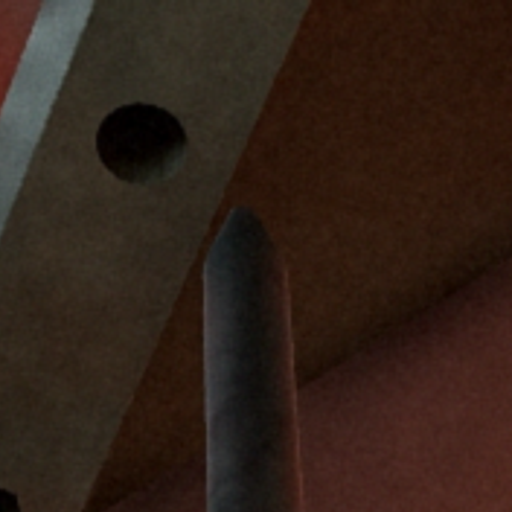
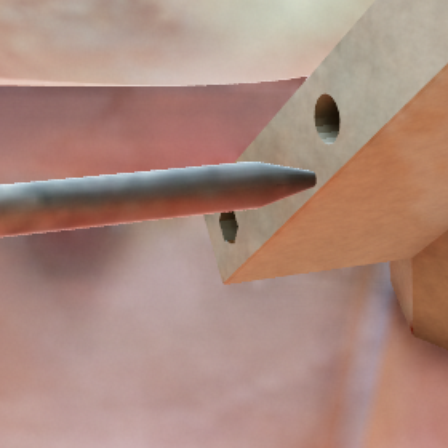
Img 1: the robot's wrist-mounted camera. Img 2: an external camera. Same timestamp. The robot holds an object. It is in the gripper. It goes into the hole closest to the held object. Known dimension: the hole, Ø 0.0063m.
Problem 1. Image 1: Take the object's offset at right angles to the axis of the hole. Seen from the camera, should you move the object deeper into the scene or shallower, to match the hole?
Shallower
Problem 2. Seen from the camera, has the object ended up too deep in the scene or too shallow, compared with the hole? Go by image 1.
Too deep
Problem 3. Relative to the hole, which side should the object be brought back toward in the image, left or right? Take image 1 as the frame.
Left
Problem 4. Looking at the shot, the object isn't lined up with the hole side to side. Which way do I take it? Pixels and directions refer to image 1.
Left
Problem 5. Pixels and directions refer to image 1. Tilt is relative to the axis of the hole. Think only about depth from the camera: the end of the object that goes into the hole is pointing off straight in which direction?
Away from the camera
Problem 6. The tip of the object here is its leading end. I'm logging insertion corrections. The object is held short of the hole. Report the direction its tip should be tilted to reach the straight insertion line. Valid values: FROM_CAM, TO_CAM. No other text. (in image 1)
TO_CAM
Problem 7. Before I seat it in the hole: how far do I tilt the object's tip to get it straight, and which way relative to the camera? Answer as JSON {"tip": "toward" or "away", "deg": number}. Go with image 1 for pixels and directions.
{"tip": "toward", "deg": 3.2}
